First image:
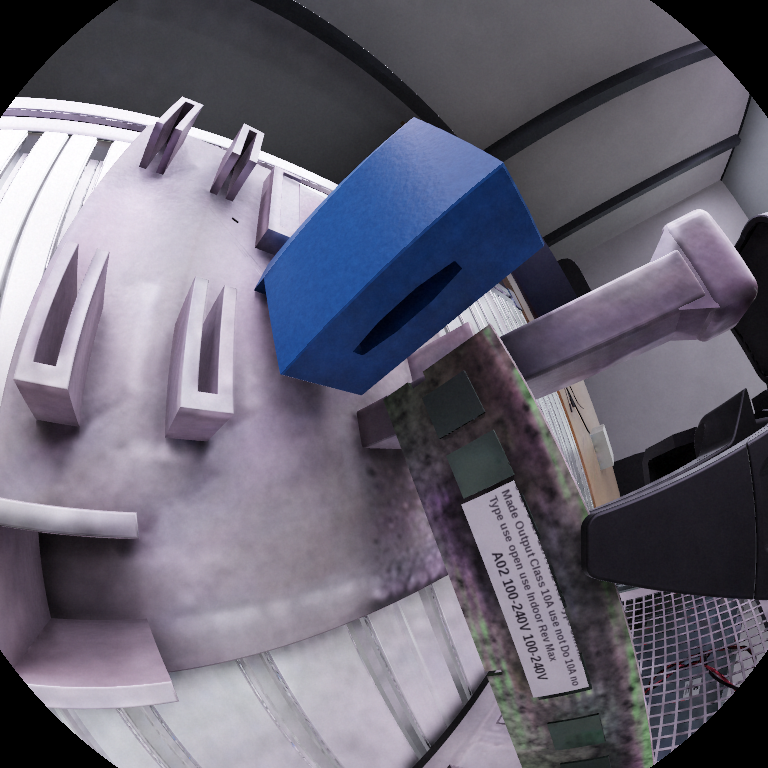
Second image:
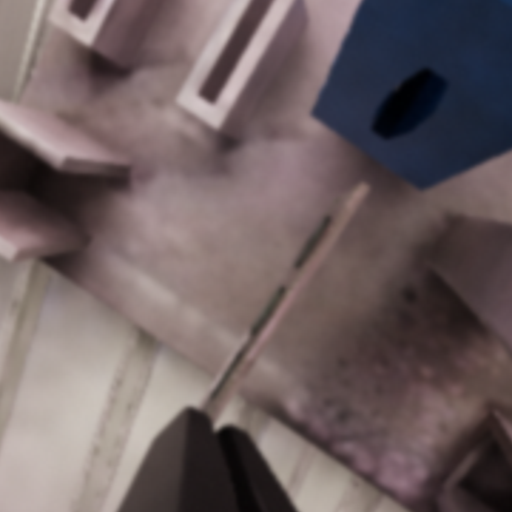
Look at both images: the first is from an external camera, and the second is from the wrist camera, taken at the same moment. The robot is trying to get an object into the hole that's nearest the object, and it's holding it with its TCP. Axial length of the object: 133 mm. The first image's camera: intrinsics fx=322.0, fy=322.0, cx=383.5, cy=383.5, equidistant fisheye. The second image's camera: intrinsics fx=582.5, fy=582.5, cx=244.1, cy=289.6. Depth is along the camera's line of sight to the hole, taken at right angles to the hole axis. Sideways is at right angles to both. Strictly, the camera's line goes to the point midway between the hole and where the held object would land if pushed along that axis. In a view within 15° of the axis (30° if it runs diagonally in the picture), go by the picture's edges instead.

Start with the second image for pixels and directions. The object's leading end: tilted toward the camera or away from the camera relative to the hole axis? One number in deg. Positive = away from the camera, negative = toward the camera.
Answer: -3

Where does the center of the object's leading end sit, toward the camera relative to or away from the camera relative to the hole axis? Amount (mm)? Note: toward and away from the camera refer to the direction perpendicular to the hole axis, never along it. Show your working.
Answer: The second image: leading end at (349, 194), hole at (403, 110)
The first image: leading end at (434, 364), hole at (405, 311)
Let g be the gap along the axis, d the offset away from the second image's camera, and s the offset to the right in the second image
s ≈ 0.3 mm
In the second image it looks 16.4 mm out along the axis: 0.93 g + 0.36 d = 16.4
In the first image it looks -0.1 mm across the axis (right is positive): -0.92 d + 0.4 s = -0.1
Solving: g = 17.5 mm, d = 0.2 mm
Answer: away, 0.2 mm
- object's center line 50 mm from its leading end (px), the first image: (526, 578)
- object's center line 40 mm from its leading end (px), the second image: (227, 380)
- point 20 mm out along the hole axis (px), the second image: (340, 204)
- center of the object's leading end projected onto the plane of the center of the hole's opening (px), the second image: (404, 111)
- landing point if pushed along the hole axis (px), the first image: (405, 312)
